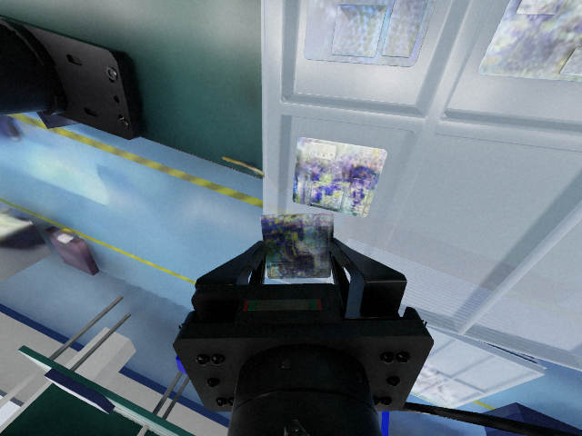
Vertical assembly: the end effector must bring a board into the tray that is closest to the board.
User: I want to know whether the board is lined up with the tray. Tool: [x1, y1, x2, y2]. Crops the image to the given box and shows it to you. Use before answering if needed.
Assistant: [130, 10, 480, 360]
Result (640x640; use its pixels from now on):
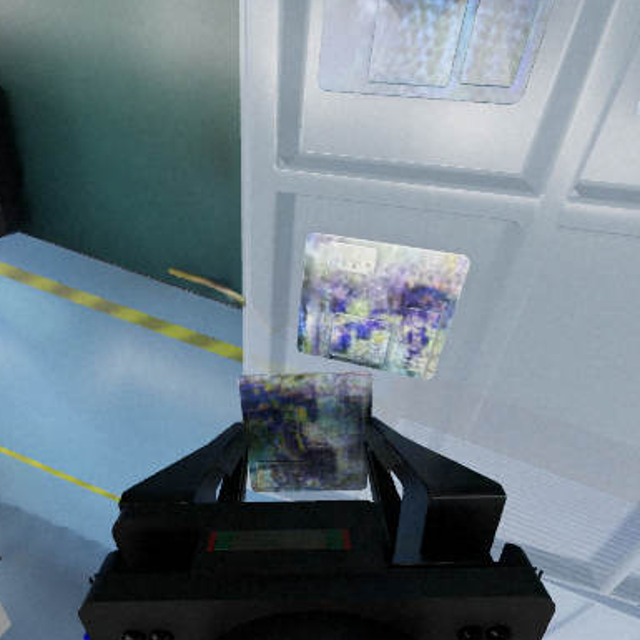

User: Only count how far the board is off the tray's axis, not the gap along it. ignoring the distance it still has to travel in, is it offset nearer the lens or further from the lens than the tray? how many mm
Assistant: further from the lens, 16.7 mm

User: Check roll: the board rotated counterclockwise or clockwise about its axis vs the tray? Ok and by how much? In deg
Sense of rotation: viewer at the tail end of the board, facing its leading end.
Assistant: Counterclockwise, 7.1 degrees

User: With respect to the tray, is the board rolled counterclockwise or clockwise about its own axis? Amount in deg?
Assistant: Counterclockwise, 7.1 degrees

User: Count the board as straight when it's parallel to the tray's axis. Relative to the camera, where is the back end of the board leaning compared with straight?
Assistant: Toward the camera

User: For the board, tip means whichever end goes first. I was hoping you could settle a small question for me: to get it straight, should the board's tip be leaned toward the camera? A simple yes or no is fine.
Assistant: Yes

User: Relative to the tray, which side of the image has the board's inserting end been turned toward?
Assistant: Left

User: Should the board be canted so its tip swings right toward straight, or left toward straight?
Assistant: Right

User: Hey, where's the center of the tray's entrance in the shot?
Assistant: [355, 399]

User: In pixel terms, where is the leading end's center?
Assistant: [307, 436]

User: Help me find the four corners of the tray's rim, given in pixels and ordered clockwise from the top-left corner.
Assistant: [274, 189], [530, 221], [408, 535], [264, 492]

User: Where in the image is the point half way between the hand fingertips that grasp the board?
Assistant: [307, 434]

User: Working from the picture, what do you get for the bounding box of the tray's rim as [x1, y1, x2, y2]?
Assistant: [264, 189, 530, 535]

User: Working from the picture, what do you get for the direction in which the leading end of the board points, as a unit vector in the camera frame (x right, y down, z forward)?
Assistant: [0.02, -0.47, 0.88]

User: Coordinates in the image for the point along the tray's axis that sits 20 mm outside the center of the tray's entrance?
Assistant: [348, 425]

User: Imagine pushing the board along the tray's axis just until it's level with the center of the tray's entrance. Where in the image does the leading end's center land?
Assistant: [316, 413]

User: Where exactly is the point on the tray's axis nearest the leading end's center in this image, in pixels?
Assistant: [348, 422]

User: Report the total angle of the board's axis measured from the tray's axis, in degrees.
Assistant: 17.0 degrees
